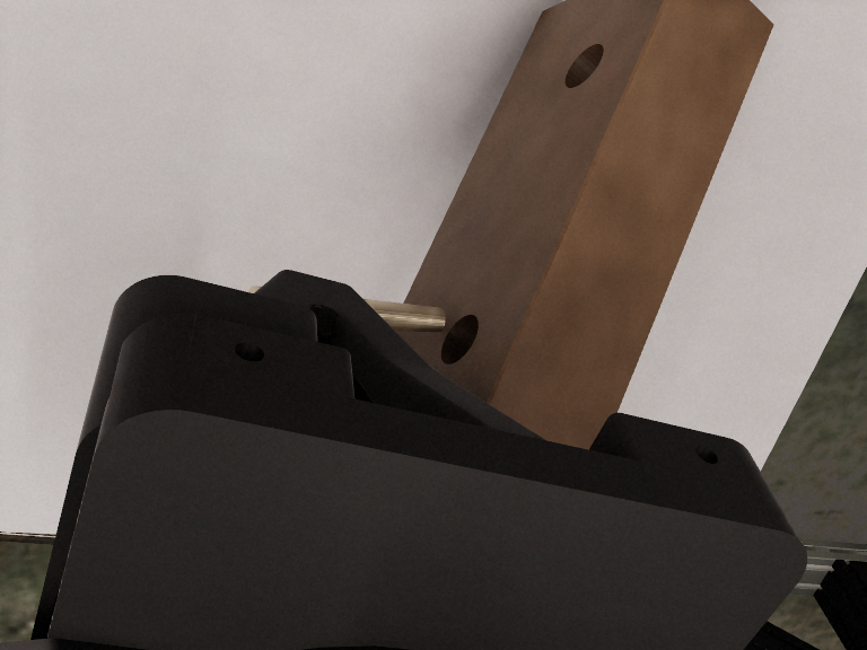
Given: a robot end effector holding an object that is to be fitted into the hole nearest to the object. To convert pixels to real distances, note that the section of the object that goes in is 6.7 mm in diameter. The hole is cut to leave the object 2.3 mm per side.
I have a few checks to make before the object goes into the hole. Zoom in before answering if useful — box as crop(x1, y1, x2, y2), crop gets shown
crop(360, 230, 520, 390)
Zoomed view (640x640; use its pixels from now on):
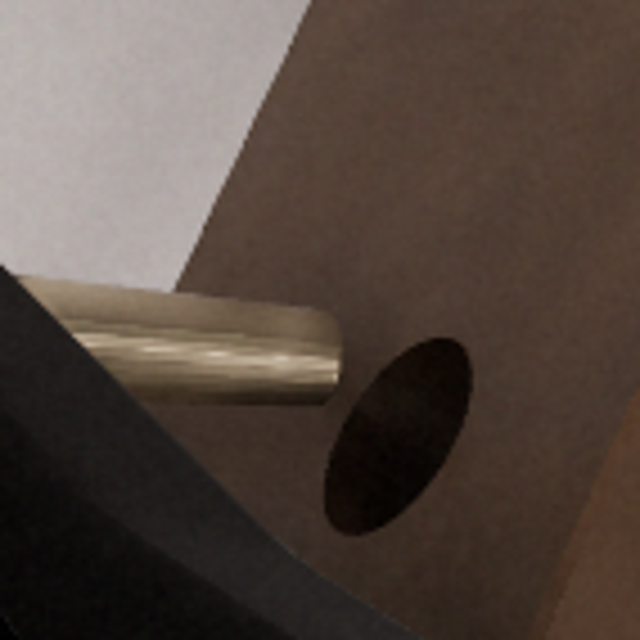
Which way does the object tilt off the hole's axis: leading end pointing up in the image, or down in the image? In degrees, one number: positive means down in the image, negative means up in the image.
-24
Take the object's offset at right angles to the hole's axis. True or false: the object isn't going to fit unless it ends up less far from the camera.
True
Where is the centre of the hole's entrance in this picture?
(396, 435)
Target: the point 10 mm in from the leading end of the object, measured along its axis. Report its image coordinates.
(148, 346)
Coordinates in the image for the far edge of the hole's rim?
(352, 408)
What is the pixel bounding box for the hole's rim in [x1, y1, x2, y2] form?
[322, 337, 472, 535]
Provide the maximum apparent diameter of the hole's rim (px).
223 px
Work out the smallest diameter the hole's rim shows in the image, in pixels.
106 px
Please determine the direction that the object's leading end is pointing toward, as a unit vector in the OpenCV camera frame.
[0.88, 0.06, 0.48]
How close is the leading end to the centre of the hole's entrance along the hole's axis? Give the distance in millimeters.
2 mm
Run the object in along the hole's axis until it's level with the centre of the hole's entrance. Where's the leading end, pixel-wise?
(350, 376)
